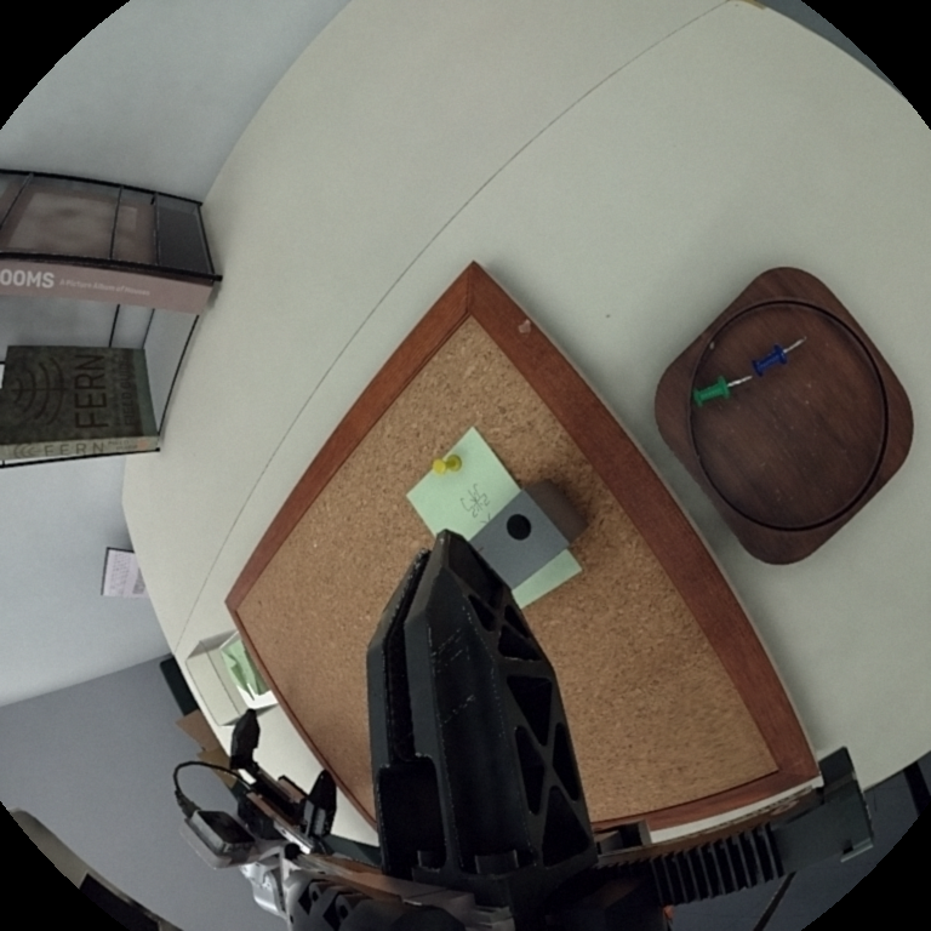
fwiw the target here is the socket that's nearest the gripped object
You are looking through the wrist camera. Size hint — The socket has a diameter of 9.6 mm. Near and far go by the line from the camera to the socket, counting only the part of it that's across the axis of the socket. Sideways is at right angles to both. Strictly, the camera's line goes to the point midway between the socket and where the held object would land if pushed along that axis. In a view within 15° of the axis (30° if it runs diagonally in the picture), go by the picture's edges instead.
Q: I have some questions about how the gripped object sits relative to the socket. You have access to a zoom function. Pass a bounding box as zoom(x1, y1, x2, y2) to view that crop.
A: zoom(460, 470, 590, 600)
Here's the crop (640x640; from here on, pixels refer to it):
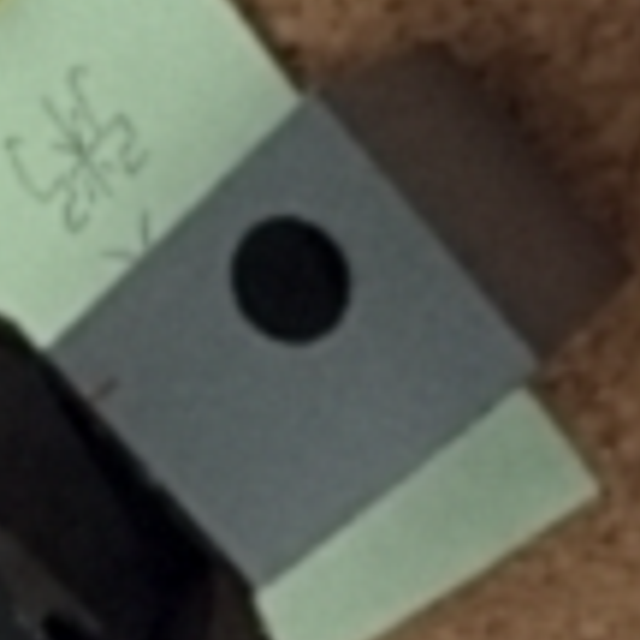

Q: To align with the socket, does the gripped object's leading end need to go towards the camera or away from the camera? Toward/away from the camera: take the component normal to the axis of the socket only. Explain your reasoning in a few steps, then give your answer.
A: Leading end at (120, 380), socket at (289, 280)
Gap along the axis ≈ 28.6 mm
Pushed straight in, it lands at (314, 266)
Its miss has a component of 28.2 px towards the camera
Scale that way ≈ 12.59 px/mm
Offset = 28.2 / 12.59 = 2.2 mm
Final answer: away
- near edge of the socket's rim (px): (341, 249)
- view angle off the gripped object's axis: 34 degrees
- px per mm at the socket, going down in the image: 14.1
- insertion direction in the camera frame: [0.52, -0.10, 0.85]
